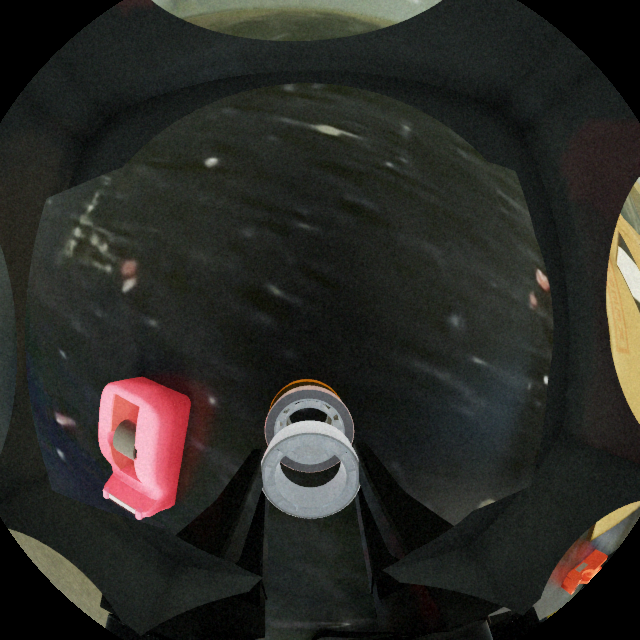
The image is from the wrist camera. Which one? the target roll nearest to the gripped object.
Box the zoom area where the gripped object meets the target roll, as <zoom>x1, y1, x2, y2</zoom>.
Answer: <zoom>250, 300, 470, 520</zoom>
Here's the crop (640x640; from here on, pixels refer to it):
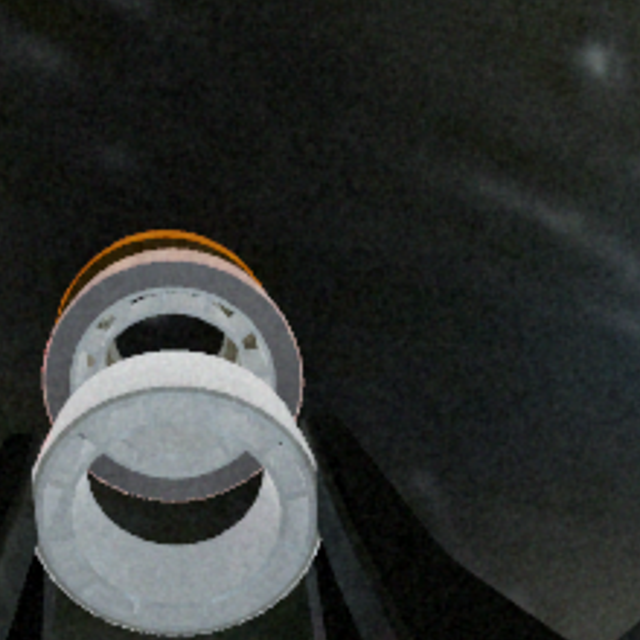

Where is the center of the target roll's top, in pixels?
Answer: (172, 386)

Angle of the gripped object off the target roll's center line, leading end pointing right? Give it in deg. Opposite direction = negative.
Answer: 0

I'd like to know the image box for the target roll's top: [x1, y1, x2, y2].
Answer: [42, 258, 303, 502]

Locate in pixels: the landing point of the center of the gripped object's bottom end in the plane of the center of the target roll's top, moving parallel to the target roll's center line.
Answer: (175, 425)

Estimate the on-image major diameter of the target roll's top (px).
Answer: 262

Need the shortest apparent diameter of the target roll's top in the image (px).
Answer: 243

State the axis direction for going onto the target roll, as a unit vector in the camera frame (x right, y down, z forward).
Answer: [-0.04, 0.16, 0.99]

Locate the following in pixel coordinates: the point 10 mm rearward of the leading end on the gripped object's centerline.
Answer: (175, 498)

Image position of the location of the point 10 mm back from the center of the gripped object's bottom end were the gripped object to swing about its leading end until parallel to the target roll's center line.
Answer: (175, 497)

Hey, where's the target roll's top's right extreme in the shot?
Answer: (304, 384)

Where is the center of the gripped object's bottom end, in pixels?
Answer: (175, 470)

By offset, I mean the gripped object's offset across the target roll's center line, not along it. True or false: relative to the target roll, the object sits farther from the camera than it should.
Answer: True

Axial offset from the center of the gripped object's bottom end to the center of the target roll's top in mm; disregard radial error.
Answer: 20.4 mm

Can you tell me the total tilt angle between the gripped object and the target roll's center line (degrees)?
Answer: 0
